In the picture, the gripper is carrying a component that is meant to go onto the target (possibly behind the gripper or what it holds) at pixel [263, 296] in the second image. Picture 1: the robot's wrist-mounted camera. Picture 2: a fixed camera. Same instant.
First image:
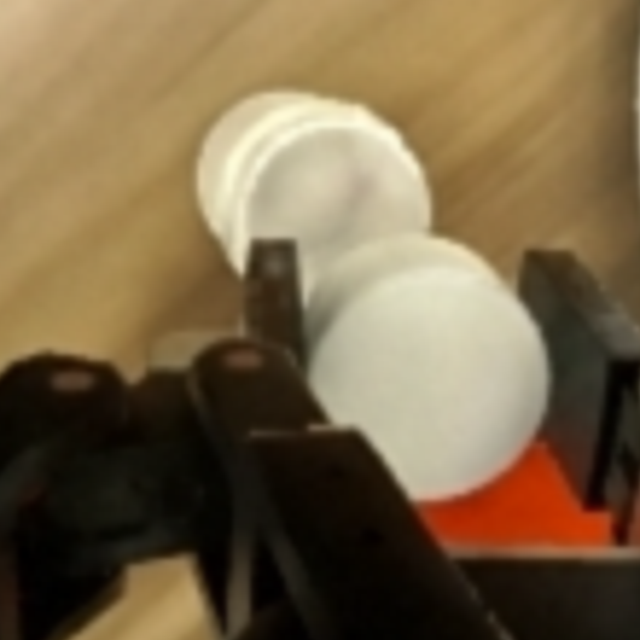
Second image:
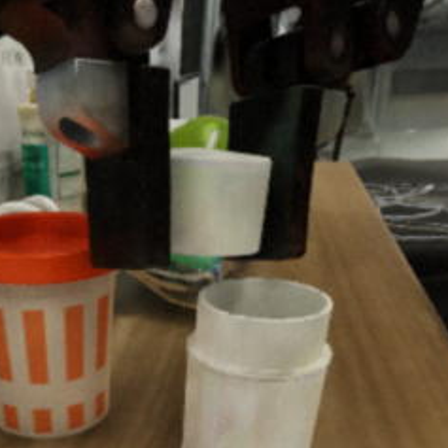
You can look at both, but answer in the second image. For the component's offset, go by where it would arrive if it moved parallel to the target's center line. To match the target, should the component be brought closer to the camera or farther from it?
Closer
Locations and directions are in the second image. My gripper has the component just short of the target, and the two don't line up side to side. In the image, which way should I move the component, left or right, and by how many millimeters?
Right, 18.2 mm
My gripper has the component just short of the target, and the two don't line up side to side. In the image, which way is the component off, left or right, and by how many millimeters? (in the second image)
Left, 18.2 mm
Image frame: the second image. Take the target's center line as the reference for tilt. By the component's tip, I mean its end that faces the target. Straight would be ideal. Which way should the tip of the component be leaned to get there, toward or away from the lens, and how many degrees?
Away from the lens, 7°
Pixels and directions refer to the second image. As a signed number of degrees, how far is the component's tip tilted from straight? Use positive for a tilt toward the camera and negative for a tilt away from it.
+7°
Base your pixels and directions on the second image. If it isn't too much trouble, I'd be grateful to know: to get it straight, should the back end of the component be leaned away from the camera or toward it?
Toward
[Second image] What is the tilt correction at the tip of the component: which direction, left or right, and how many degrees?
Right, 3°
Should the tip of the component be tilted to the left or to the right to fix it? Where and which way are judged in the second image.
The tip should be tilted to the right.
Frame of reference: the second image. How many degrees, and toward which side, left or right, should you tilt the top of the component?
3 degrees, left
